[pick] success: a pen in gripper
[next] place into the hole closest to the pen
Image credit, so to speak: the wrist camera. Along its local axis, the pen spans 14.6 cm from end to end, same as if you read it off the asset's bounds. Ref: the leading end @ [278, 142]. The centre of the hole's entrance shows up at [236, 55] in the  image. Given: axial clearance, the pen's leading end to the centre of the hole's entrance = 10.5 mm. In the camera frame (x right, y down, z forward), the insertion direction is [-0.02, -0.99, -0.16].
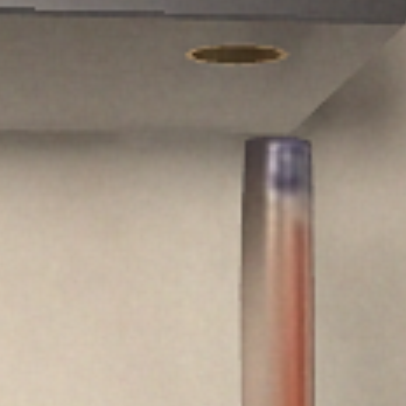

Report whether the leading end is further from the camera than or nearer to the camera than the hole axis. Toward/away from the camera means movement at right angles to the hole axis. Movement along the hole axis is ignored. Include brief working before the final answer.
Leading end at [278, 142], hole at [236, 55]
Gap along the axis ≈ 10.5 mm
Pushed straight in, it lands at [276, 62]
Its miss has a component of 7.5 px further from the camera
Scale that way ≈ 1.69 px/mm
Offset = 7.5 / 1.69 = 4.4 mm
Final answer: further
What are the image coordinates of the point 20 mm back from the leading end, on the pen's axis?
[278, 289]
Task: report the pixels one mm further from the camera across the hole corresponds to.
1.8
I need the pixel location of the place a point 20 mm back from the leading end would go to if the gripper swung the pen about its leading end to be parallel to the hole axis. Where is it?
[281, 289]
